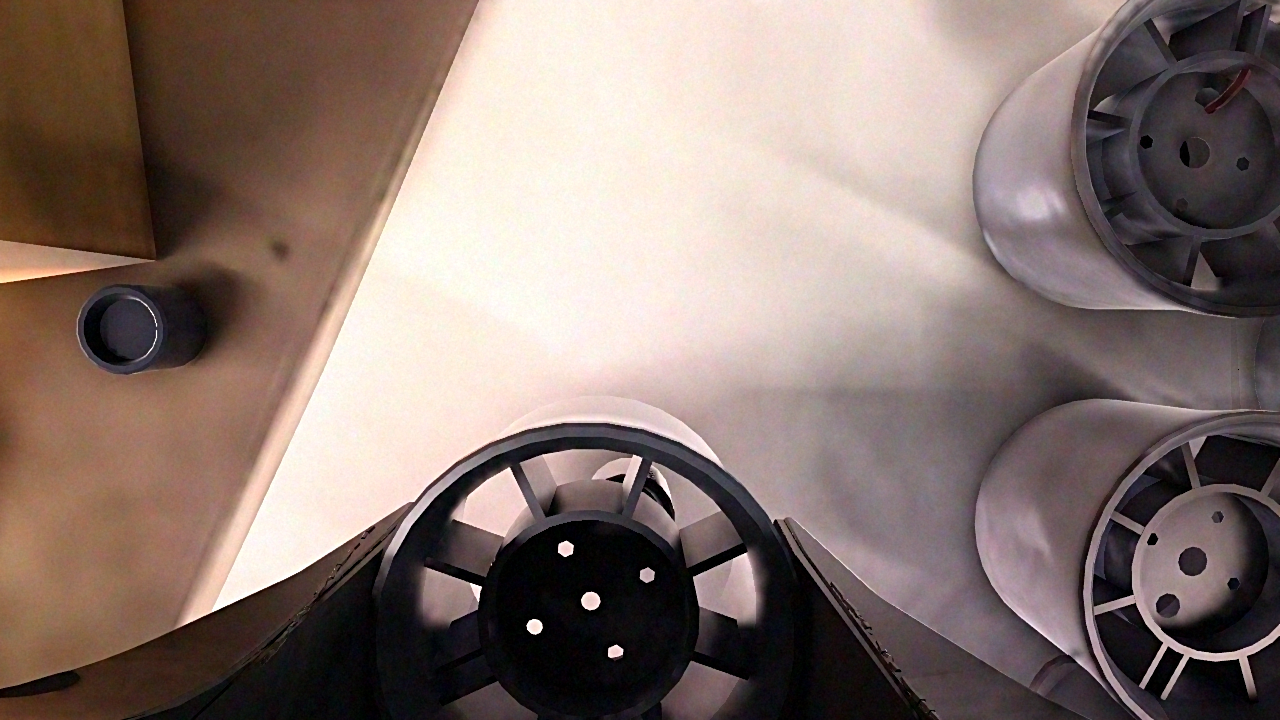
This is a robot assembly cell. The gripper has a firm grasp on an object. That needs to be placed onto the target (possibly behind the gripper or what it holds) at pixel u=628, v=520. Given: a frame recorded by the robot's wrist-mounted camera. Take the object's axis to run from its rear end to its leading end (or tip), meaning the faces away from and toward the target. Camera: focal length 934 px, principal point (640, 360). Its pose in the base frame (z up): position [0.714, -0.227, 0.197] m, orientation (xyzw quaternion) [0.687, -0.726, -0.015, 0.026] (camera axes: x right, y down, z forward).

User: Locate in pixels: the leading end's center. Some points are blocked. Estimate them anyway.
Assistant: (598, 538)
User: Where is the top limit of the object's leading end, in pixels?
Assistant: (597, 394)
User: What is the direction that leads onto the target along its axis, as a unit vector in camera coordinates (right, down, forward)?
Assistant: [-0.02, -0.06, 1.00]
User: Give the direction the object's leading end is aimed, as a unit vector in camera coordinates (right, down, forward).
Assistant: [-0.01, -0.08, 1.00]
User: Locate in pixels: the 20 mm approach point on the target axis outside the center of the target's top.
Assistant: (629, 547)
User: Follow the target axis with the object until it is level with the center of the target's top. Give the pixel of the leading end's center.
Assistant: (599, 526)
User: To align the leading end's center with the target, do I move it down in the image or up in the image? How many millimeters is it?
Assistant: up, 1.2 mm
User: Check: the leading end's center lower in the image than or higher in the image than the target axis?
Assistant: lower
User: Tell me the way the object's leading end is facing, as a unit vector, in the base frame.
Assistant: [0.02, -0.01, -1.00]
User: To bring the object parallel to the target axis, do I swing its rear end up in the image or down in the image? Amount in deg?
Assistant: up, 1°
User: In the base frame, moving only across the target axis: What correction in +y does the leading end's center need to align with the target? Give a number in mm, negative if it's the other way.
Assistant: -5.6
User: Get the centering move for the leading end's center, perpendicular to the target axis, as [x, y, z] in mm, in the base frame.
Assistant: [0.9, -5.6, 0.0]
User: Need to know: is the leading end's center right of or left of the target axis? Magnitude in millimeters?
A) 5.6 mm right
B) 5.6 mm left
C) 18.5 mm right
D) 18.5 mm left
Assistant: B
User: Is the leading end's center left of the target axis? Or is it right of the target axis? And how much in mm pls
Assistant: left, 5.6 mm
